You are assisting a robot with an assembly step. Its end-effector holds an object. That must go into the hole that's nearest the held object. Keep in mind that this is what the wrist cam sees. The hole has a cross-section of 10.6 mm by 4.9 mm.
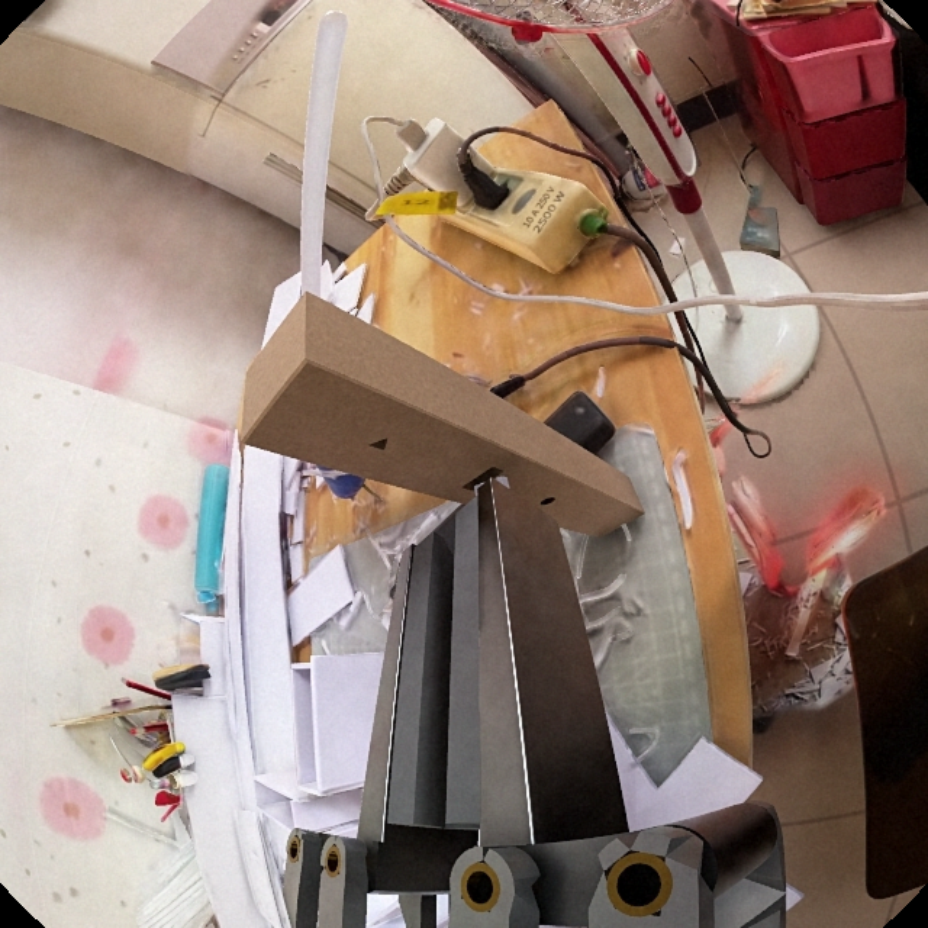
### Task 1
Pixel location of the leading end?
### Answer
(490, 481)

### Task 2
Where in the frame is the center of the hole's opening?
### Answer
(482, 479)

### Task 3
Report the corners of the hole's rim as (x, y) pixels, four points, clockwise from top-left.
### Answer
(460, 487), (492, 466), (504, 471), (473, 491)

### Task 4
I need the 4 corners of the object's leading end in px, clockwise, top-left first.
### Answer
(473, 486), (501, 475), (507, 476), (480, 486)

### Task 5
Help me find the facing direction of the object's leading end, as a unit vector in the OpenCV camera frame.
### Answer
[-0.20, -0.95, 0.25]

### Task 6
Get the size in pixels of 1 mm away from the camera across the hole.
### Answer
1.8

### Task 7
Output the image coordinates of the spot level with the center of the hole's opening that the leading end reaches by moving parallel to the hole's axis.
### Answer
(488, 476)

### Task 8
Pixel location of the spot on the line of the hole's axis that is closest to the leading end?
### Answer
(484, 484)

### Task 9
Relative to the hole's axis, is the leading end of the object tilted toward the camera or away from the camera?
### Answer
toward

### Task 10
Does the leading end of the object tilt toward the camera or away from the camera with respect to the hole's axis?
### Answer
toward

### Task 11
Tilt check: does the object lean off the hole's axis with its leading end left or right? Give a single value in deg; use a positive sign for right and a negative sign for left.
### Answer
5

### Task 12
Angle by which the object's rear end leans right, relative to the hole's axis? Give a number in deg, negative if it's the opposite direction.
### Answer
-5
